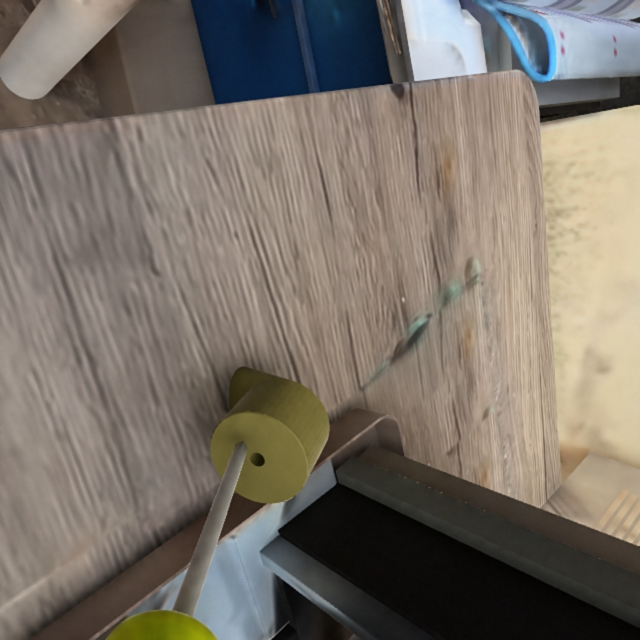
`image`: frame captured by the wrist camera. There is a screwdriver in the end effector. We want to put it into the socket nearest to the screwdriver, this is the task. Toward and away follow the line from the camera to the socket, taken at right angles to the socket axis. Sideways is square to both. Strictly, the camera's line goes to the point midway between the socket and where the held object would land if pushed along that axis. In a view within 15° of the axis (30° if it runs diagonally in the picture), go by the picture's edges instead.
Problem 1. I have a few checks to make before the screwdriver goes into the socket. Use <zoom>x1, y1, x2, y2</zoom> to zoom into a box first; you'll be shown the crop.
<zoom>180, 390, 290, 500</zoom>
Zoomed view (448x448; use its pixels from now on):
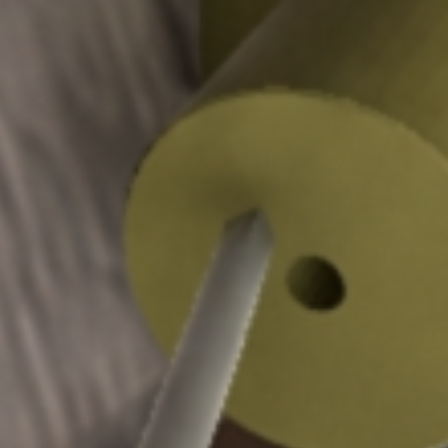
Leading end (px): [257, 212]
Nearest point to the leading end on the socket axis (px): [310, 290]
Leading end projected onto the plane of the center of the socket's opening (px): [262, 205]
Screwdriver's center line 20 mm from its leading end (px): [221, 314]
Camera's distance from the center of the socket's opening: 21.0 cm
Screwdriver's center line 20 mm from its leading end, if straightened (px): [159, 336]
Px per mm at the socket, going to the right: 10.5
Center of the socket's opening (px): [315, 283]
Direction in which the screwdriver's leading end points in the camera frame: [0.01, -0.20, 0.98]
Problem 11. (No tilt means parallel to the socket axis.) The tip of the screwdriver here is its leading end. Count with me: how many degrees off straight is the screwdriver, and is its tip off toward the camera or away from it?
16 degrees, away from the camera.
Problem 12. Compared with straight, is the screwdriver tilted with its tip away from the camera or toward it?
It's tilted with its tip away from the camera.
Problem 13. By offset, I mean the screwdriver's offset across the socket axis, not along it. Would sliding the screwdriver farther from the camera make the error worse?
No
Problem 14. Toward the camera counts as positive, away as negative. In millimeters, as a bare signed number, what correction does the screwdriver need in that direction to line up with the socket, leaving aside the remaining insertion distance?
-3.7
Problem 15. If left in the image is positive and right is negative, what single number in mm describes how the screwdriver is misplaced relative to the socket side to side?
+8.4 mm
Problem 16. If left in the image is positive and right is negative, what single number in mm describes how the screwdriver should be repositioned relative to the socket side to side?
-8.4 mm
